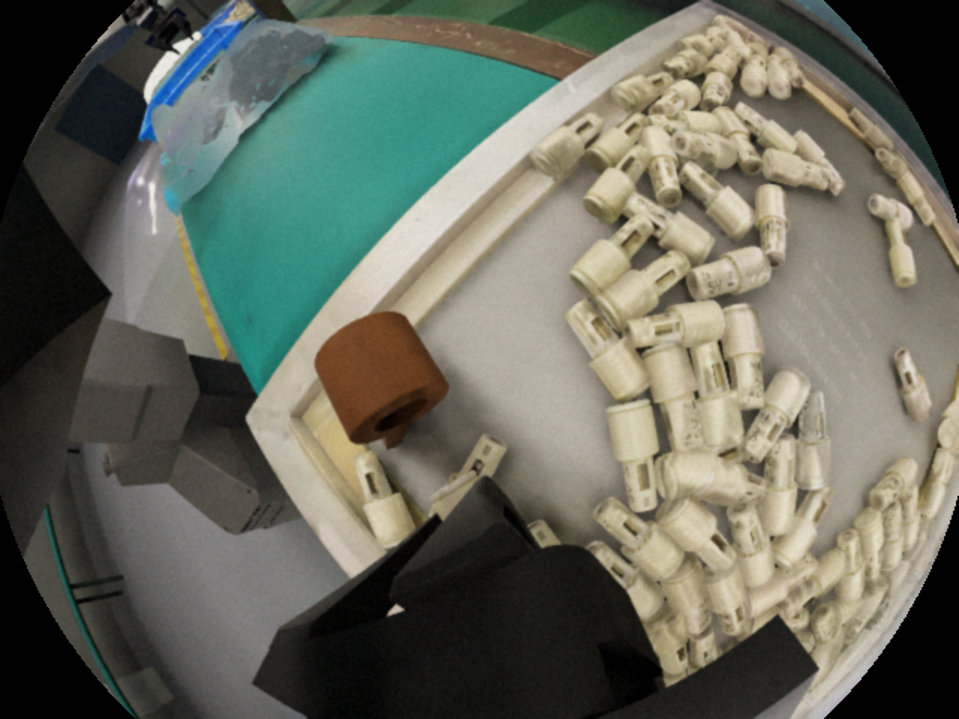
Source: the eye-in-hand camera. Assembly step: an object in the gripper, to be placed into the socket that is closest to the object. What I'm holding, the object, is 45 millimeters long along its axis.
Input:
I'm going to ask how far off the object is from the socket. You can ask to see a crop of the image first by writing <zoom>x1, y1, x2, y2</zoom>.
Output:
<zoom>350, 380, 510, 540</zoom>
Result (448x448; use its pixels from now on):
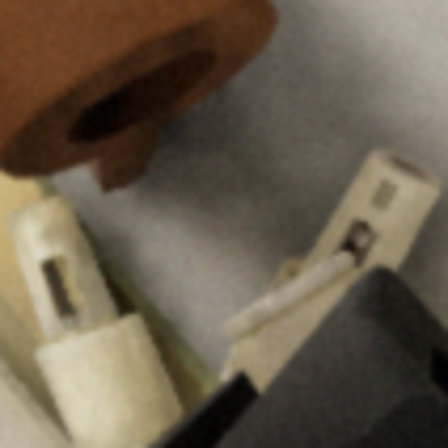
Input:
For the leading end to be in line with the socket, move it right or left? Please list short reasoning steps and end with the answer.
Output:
Leading end at (282, 286), socket at (142, 98)
Gap along the axis ≈ 29.2 mm
Pushed straight in, it lands at (162, 94)
Its miss has a component of 18.4 px right
Scale that way ≈ 7.74 px/mm
Offset = 18.4 / 7.74 = 2.4 mm
=> Left
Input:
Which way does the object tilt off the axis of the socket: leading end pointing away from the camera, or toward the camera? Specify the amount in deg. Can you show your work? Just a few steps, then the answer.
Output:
If it were straight, the object would be seen about 90° from end-on
It's seen about 89° from end-on
Its rear end leans 90 - 89 = 1° toward the camera, so its leading end points away from the camera
=> 1 degree away
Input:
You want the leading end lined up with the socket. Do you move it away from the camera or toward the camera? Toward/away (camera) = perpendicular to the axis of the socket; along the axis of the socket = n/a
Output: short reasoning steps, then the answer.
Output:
Leading end at (282, 286), socket at (142, 98)
Gap along the axis ≈ 29.2 mm
Pushed straight in, it lands at (162, 94)
Its miss has a component of 6.5 px away from the camera
Scale that way ≈ 1.88 px/mm
Offset = 6.5 / 1.88 = 3.5 mm
=> Toward
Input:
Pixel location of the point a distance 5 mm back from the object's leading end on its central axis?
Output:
(304, 319)
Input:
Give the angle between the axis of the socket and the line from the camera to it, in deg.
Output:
76
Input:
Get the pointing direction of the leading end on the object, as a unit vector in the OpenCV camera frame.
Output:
[-0.55, -0.79, 0.26]
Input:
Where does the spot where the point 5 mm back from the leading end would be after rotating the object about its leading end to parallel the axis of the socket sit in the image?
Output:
(304, 319)
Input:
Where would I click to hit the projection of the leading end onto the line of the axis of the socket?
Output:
(266, 296)
